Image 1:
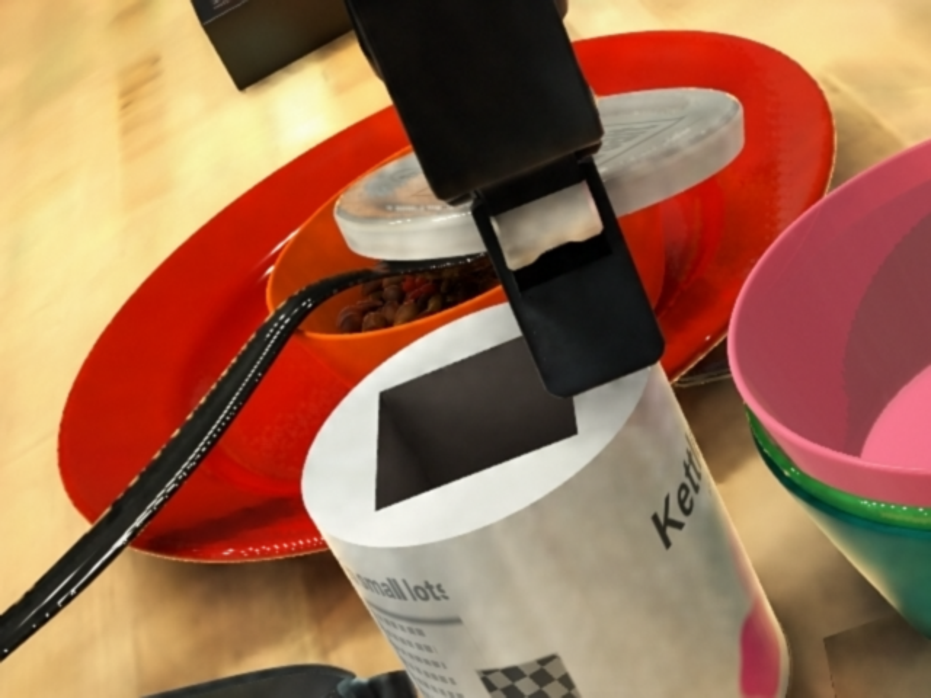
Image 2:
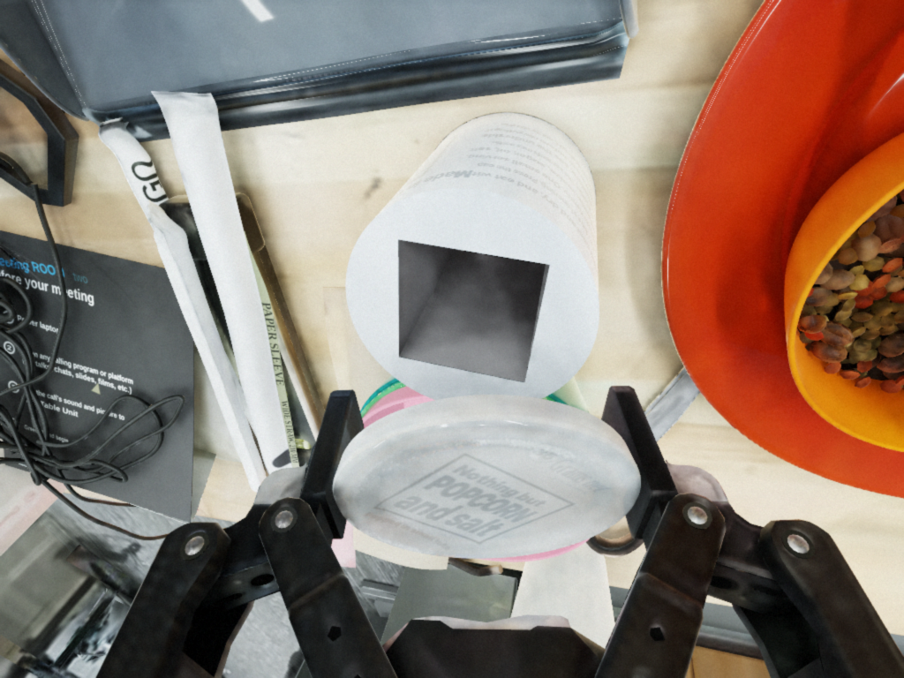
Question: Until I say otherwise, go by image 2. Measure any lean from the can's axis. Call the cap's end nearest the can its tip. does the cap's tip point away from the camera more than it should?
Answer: no
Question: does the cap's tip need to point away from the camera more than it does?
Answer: yes
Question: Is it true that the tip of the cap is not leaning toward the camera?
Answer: No
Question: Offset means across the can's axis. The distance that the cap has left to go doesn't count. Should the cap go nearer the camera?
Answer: Yes
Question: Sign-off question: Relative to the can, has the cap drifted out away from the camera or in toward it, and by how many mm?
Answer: Out away from the camera, 27.7 mm
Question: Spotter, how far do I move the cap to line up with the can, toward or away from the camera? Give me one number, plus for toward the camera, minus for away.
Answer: +27.7 mm
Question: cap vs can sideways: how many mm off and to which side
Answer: 17.6 mm, right
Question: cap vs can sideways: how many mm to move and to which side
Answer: 17.6 mm, left
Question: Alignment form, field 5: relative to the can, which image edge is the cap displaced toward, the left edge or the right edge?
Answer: Right edge
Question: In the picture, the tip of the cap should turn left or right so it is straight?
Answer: right
